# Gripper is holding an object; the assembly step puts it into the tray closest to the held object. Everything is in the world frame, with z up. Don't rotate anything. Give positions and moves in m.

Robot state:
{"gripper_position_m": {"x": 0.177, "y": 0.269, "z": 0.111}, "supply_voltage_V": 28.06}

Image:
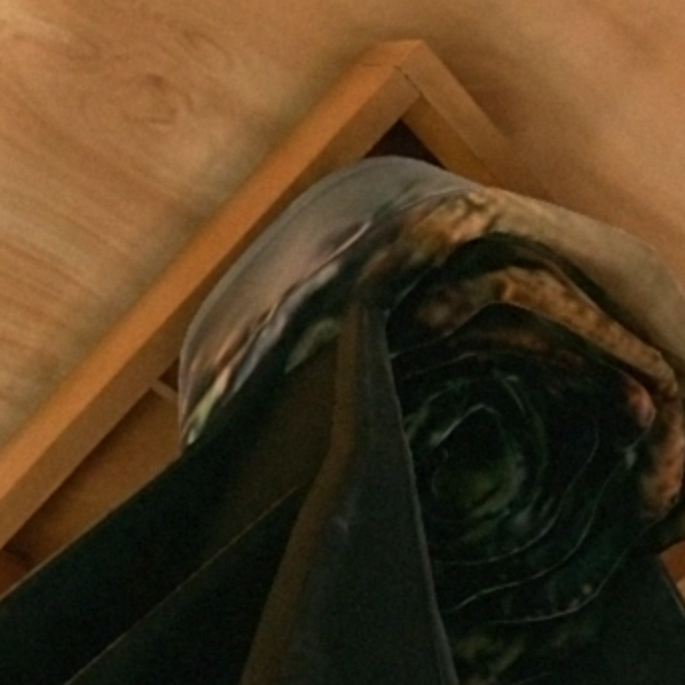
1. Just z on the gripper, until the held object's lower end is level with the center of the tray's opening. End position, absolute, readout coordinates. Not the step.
{"x": 0.177, "y": 0.269, "z": 0.108}
